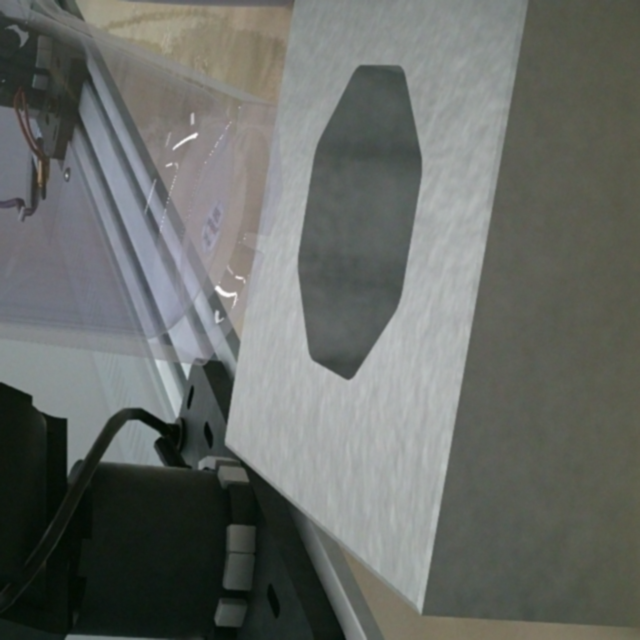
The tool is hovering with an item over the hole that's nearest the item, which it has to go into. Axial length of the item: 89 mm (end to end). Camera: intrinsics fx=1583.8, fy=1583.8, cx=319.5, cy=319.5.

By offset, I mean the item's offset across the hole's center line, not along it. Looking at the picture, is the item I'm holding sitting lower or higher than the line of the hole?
lower
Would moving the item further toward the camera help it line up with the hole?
No
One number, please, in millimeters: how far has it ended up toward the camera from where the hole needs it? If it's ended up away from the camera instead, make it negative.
+1.1 mm
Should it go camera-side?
No.
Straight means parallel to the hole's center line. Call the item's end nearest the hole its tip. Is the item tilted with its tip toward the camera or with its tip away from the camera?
It's tilted 3° with its tip away from the camera.
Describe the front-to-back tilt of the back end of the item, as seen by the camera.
Leaning toward the camera
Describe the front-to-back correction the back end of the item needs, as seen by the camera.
Leaning away from the camera
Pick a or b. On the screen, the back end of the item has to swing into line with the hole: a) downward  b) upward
a
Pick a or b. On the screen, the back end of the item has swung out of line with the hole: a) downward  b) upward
b
